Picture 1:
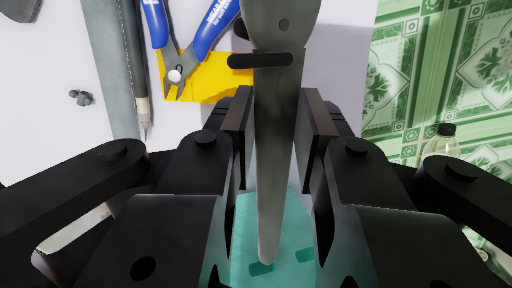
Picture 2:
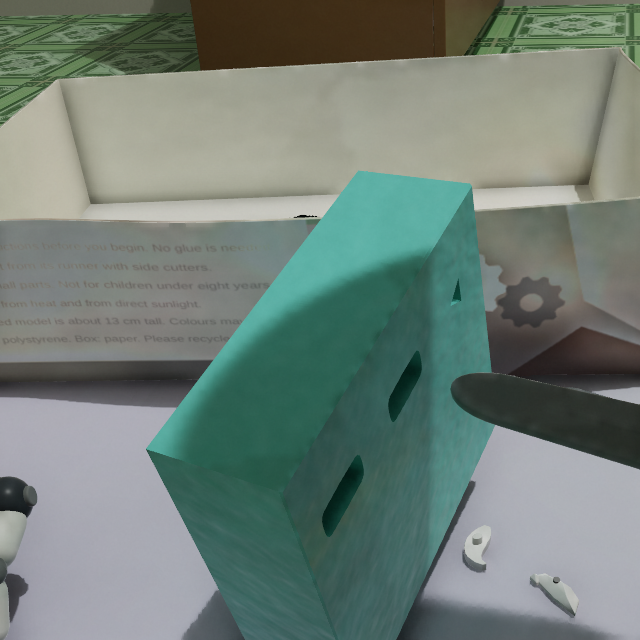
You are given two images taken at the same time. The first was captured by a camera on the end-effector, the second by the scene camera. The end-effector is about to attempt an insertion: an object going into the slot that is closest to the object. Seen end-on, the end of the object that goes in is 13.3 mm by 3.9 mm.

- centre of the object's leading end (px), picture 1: (267, 263)
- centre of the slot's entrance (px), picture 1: (262, 267)
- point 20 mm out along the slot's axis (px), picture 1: (263, 248)
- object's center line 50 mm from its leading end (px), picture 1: (270, 201)
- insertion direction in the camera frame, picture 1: [0.00, 0.86, 0.52]
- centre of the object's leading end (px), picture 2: (451, 386)
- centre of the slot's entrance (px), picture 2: (405, 385)
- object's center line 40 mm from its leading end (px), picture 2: (635, 434)
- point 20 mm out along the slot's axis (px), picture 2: (486, 404)
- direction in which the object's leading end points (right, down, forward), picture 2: [-0.87, -0.21, 0.44]
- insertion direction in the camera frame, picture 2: [-0.87, -0.18, 0.46]
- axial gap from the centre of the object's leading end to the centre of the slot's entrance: 12.6 mm
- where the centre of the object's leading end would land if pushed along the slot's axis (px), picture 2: (399, 374)
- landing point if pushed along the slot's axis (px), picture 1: (267, 274)
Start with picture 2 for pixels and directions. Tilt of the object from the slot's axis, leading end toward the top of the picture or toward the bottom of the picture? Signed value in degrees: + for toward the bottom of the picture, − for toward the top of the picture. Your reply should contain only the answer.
-2
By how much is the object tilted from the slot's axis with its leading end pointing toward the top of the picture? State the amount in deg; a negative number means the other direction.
2
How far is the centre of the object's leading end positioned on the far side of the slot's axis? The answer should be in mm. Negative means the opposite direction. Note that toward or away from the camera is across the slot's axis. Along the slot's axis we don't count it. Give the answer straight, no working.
-5.0
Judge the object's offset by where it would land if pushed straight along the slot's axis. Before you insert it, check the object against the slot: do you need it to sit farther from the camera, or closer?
Farther
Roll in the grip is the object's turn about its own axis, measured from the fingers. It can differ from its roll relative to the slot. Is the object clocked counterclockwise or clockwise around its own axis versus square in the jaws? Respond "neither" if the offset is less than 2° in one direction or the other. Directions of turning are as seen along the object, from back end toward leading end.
counterclockwise
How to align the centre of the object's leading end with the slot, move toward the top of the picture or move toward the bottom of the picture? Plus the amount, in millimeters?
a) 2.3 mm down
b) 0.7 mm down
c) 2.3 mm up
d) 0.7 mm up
a
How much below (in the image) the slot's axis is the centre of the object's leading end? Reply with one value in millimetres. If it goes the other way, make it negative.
-2.3
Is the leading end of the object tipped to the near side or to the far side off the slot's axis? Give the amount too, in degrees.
near side, 1°
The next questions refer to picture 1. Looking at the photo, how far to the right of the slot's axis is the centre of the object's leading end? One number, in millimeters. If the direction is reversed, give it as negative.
3.2
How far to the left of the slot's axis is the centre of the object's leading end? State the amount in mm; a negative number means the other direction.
-3.2
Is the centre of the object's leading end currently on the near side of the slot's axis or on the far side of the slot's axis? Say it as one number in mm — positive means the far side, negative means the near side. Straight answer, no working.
-4.5
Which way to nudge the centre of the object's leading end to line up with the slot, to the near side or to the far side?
far side
